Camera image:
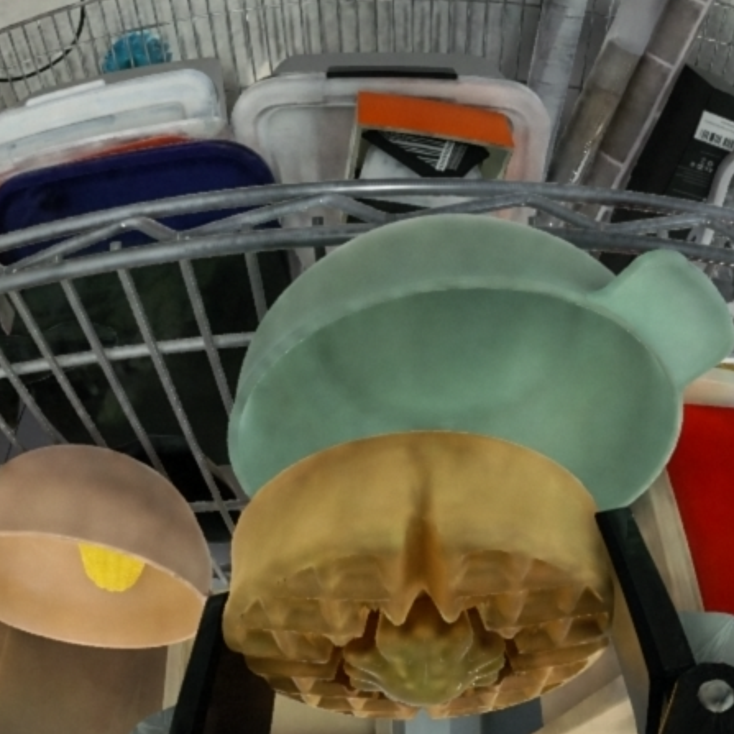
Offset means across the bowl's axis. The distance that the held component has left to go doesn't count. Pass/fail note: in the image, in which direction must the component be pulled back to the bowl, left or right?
Right
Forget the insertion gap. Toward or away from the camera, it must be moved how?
Away from the camera
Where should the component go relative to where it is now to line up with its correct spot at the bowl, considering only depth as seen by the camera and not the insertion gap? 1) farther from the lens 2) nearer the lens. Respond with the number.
1
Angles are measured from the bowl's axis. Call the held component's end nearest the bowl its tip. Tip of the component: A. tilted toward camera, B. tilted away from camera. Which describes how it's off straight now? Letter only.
B
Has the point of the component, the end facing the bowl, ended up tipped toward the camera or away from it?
Away from it
